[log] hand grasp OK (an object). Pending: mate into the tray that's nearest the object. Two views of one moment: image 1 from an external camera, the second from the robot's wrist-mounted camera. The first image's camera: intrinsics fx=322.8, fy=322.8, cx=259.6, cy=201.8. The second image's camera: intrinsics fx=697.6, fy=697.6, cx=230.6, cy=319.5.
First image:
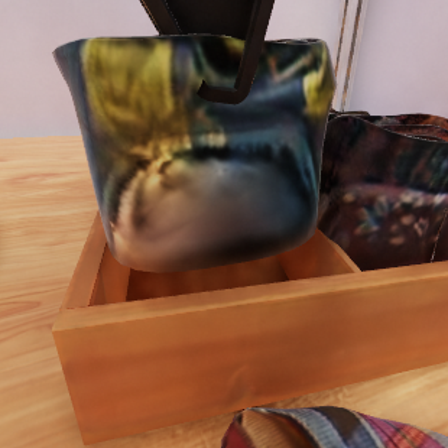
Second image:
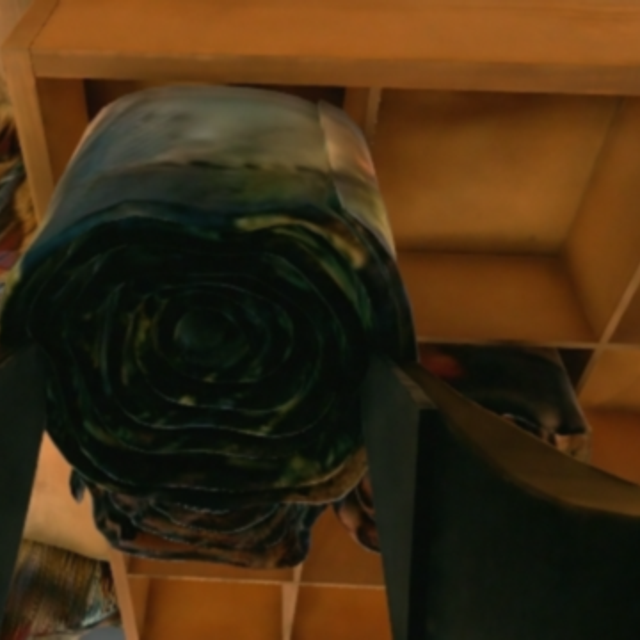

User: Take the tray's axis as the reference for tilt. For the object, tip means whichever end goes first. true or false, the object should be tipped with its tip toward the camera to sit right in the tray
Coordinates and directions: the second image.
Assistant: true
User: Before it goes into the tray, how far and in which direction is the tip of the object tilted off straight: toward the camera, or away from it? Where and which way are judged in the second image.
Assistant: 5° away from the camera
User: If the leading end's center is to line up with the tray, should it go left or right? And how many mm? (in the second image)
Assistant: Left, 5.7 mm
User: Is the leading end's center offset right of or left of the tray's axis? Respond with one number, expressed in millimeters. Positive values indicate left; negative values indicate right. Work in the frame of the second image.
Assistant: -5.7
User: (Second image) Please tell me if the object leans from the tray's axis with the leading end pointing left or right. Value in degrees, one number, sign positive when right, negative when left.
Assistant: 0
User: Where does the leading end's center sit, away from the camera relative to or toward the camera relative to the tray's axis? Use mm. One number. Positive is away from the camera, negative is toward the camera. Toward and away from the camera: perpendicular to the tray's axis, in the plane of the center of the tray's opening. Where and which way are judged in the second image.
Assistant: -1.7
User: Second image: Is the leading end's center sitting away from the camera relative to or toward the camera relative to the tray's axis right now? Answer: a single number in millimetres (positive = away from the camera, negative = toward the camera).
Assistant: -1.7
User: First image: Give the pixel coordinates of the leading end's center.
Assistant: [212, 208]
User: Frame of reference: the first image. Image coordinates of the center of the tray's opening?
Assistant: [217, 224]
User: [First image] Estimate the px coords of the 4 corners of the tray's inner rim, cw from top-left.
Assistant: [120, 190], [280, 183], [357, 274], [87, 309]
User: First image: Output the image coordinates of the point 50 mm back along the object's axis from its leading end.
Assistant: [201, 82]
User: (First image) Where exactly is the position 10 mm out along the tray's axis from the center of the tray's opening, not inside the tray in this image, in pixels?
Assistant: [217, 202]
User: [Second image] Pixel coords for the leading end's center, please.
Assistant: [224, 228]
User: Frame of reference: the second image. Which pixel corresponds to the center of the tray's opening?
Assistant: [204, 221]
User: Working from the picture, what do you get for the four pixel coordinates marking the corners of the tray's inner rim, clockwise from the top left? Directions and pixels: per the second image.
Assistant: [33, 74], [372, 85], [333, 333], [79, 323]
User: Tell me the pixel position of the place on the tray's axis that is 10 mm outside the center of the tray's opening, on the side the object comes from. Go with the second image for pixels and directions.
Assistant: [201, 243]
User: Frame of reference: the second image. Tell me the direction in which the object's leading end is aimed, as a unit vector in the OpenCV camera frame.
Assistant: [0.04, -0.62, 0.78]
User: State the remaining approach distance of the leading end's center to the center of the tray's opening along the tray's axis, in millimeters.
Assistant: 4.4 mm
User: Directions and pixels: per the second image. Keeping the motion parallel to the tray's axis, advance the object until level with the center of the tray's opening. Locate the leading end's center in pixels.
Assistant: [225, 219]
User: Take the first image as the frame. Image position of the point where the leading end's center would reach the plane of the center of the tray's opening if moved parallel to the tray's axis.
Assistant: [212, 218]
